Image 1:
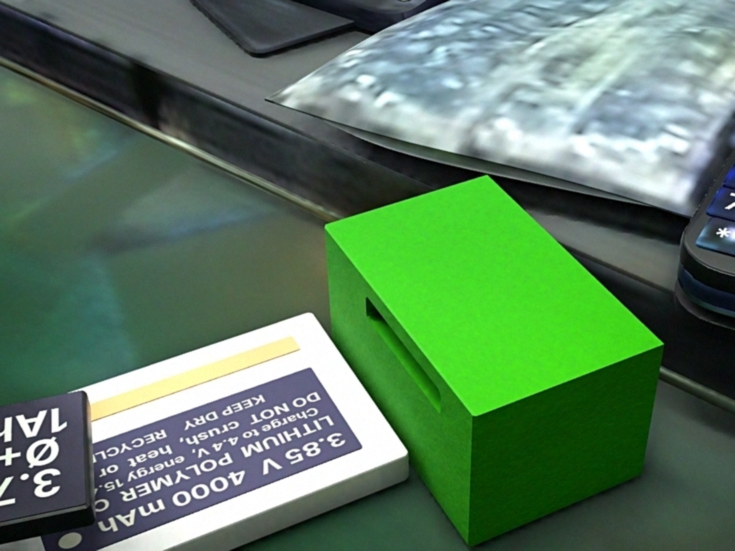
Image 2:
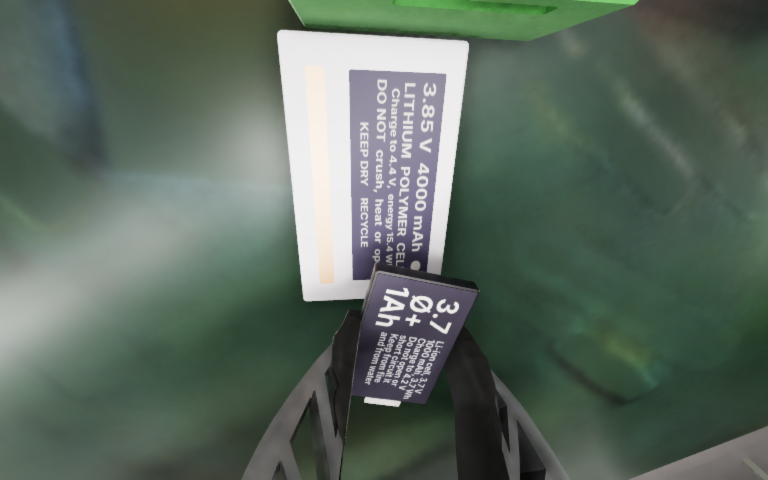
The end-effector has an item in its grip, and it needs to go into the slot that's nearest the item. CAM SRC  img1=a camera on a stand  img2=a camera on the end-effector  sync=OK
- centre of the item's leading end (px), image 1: (91, 452)
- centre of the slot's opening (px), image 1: (401, 352)
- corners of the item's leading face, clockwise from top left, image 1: (85, 386), (91, 405), (97, 526), (90, 506)
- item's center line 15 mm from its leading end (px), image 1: (10, 469)
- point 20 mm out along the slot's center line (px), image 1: (312, 384)
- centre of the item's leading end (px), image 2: (428, 275)
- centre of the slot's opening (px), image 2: (474, 5)
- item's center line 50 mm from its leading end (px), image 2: (384, 390)
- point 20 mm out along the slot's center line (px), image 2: (460, 112)
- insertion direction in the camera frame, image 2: [0.03, -0.91, -0.41]
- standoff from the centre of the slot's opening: 64.4 mm
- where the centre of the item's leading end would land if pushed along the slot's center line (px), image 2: (458, 6)
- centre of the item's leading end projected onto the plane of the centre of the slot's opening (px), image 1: (394, 346)
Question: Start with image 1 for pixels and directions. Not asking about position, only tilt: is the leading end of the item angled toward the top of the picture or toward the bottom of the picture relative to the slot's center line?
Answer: down
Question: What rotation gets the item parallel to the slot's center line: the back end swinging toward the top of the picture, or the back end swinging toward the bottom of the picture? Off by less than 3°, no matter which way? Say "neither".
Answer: down
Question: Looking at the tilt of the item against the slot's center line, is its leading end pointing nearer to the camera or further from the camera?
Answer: nearer
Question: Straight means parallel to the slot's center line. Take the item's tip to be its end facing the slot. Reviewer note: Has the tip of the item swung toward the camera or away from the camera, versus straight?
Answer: The tip has swung 10° toward the camera.
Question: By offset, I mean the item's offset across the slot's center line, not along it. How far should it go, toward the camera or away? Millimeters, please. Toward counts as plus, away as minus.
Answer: +2.8 mm
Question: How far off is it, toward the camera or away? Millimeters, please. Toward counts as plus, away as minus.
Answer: -2.8 mm
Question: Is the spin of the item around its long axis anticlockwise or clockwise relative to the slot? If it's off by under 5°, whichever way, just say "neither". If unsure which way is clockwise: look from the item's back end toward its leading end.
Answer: neither
